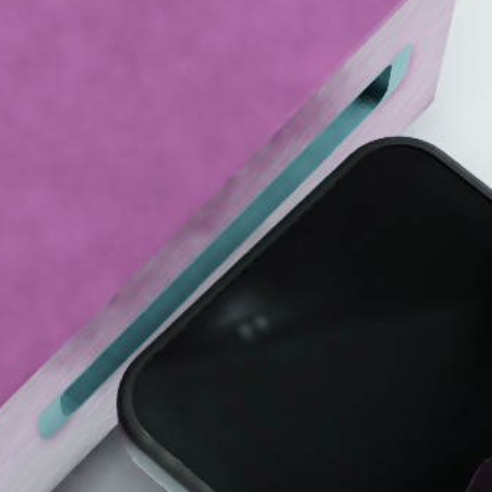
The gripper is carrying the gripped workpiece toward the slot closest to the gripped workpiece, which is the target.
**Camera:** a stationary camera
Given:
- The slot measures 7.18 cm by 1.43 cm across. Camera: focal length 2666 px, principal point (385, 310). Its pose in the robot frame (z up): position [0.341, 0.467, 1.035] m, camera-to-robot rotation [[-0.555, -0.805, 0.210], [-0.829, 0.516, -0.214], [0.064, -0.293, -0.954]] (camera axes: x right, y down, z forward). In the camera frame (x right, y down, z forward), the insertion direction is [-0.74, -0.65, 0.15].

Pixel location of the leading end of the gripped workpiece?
(244, 264)
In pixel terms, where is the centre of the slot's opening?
(229, 240)
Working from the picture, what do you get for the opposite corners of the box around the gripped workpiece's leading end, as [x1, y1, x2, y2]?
[110, 128, 372, 405]
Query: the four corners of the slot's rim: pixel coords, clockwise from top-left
(392, 61), (386, 96), (64, 422), (59, 397)
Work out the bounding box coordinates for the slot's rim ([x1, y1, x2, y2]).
[59, 61, 392, 422]
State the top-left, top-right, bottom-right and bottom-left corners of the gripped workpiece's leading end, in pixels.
(110, 377), (372, 128), (369, 160), (112, 405)
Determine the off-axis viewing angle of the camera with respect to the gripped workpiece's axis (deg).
72°
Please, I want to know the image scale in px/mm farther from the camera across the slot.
1.4
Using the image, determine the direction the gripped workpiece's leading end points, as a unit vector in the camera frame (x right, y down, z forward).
[-0.75, -0.61, 0.26]
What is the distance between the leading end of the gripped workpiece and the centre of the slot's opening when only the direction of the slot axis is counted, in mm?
3.9 mm
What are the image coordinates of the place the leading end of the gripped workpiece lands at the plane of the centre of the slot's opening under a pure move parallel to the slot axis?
(225, 247)
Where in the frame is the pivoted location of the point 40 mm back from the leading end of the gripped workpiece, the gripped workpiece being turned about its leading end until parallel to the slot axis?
(442, 441)
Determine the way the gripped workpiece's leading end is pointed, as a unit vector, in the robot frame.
[0.96, 0.25, -0.12]
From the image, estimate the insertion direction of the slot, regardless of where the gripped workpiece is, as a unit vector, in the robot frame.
[0.97, 0.24, 0.00]
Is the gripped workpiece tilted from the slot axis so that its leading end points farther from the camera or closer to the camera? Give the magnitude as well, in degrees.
farther, 6°
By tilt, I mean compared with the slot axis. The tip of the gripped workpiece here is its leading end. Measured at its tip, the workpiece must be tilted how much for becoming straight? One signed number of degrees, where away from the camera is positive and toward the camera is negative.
-6°
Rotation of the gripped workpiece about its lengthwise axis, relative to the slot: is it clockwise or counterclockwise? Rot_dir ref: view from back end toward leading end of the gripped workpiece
clockwise
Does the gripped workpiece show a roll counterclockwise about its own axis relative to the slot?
no
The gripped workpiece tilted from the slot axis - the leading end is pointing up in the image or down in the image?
down
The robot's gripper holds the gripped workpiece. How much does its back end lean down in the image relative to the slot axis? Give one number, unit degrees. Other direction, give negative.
-2
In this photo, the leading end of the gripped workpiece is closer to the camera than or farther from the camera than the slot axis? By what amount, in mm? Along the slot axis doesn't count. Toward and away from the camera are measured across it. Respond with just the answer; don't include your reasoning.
farther, 1.3 mm
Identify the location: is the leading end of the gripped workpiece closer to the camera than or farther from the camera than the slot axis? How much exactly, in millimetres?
farther, 1.3 mm
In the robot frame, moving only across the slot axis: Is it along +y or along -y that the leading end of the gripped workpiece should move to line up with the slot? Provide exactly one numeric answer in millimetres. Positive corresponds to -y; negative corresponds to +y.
0.8
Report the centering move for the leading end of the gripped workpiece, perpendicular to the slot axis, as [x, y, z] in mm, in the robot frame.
[0.2, -0.8, 1.5]
